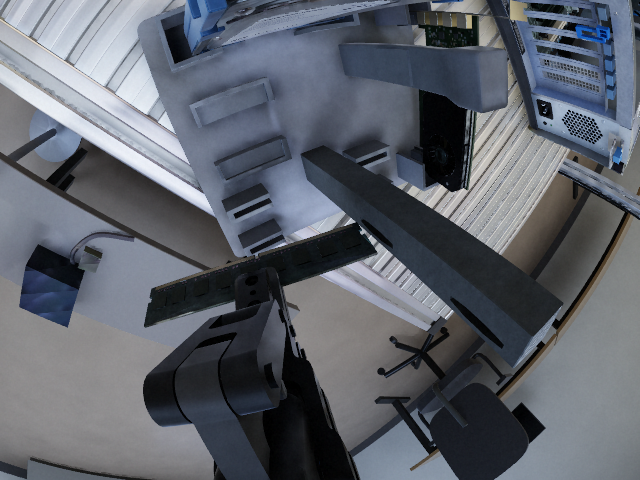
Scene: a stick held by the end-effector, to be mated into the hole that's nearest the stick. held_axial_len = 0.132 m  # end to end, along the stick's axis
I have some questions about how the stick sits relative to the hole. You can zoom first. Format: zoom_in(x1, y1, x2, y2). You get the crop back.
zoom_in(180, 140, 480, 440)
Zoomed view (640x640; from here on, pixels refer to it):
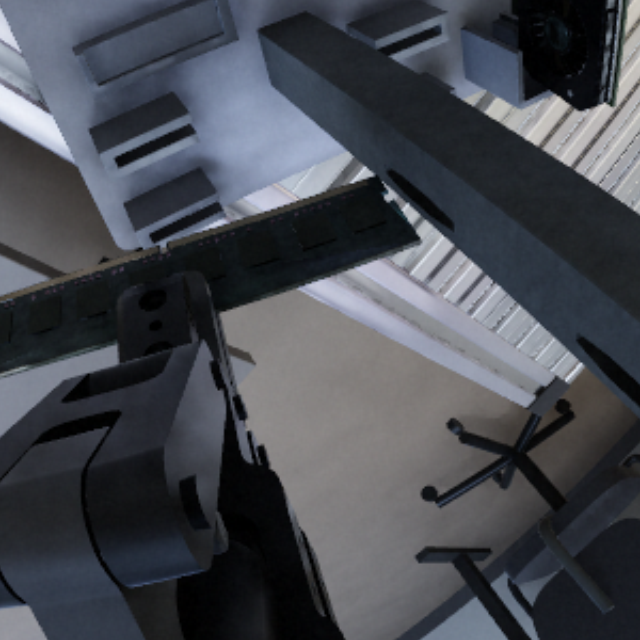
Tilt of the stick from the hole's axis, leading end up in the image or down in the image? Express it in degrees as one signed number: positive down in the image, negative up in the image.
+7.7
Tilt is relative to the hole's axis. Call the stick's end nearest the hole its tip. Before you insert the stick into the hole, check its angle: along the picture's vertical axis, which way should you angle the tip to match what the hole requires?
Up
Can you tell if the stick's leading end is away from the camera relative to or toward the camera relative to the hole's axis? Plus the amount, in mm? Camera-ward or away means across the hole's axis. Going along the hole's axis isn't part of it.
Toward, 4 mm
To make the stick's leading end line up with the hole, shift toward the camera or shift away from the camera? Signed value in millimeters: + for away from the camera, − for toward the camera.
+4
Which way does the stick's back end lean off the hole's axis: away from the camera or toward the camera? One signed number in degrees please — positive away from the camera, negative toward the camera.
+7.0
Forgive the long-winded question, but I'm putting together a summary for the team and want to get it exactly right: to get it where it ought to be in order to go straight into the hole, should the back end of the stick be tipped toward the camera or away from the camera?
Toward
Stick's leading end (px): (398, 206)
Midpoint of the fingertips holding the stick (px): (170, 320)
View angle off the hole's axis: 66.9°
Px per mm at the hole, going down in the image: 3.7
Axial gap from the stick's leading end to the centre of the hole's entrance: 8 mm
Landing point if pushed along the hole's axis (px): (423, 194)
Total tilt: 10.4°
